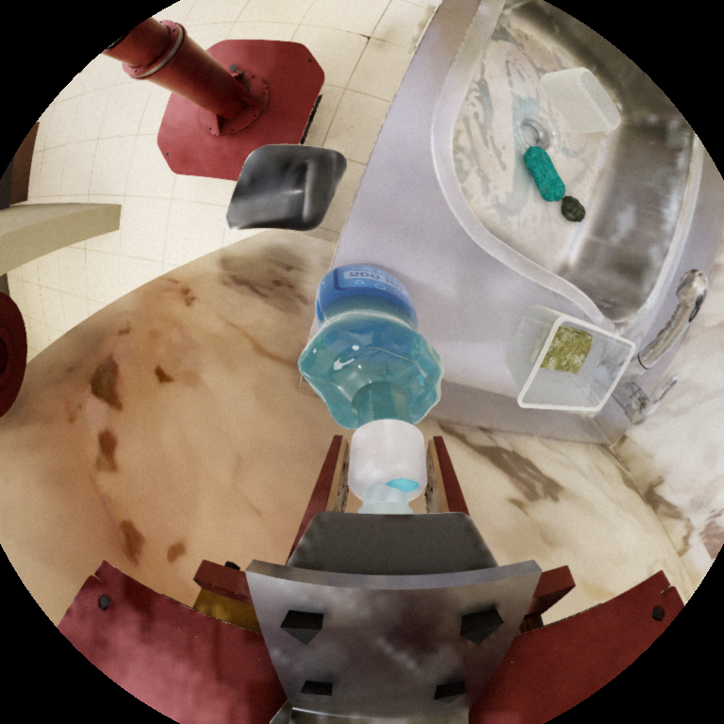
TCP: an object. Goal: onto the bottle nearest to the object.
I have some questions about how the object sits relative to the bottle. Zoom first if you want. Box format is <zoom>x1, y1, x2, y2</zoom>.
<zoom>300, 380, 450, 530</zoom>
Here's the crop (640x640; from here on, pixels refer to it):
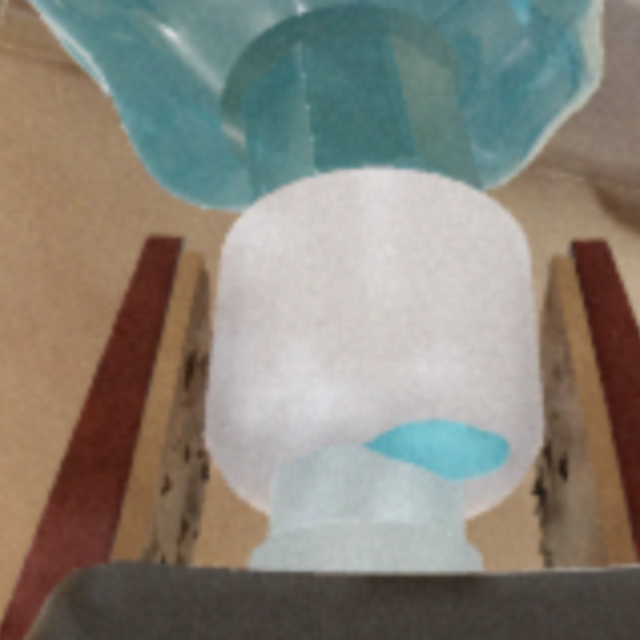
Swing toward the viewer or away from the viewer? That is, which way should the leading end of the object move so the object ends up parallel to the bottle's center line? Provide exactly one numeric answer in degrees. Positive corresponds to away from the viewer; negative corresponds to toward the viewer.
+3
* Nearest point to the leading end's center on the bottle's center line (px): [374, 273]
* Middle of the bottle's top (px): [369, 244]
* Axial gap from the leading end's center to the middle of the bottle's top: 4.0 mm
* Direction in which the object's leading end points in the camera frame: [0.06, -0.59, 0.81]
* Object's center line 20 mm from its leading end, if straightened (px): [402, 434]
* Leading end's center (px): [375, 270]
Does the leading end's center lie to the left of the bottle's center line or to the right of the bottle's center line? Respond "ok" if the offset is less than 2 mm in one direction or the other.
ok
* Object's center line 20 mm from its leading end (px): [373, 443]
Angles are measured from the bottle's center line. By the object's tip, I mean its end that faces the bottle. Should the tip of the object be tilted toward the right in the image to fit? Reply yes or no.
no
